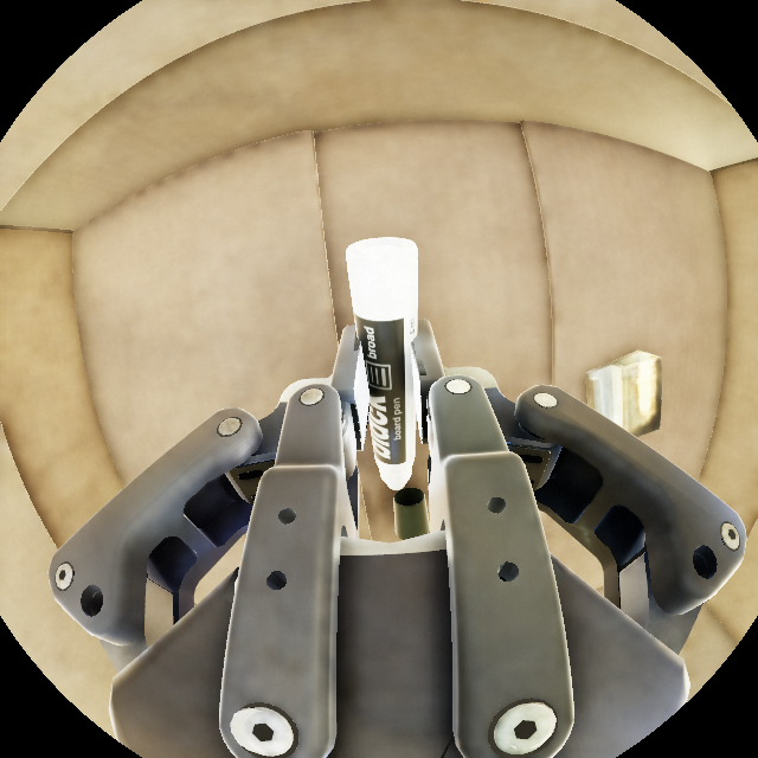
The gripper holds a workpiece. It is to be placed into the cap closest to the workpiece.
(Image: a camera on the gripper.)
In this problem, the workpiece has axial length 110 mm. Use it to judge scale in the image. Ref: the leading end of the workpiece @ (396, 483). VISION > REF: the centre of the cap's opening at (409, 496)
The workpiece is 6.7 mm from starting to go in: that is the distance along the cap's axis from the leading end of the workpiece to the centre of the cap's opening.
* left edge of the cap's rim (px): (394, 498)
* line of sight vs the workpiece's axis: 31.2 degrees
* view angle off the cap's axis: 53.3 degrees
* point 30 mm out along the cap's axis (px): (402, 443)
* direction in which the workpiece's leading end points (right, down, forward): [0.07, 0.77, 0.63]
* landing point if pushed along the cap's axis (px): (397, 494)
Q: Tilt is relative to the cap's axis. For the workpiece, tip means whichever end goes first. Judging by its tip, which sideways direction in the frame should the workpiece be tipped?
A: Right
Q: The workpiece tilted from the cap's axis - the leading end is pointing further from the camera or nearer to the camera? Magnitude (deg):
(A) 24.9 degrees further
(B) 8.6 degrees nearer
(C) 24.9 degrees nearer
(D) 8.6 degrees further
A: A
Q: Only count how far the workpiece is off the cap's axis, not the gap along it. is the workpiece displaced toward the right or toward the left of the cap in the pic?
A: toward the left
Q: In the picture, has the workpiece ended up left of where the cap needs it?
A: Yes
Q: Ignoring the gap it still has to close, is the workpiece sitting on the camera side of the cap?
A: No
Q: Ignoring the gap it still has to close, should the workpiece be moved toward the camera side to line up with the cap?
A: Yes
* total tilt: 25.0 degrees
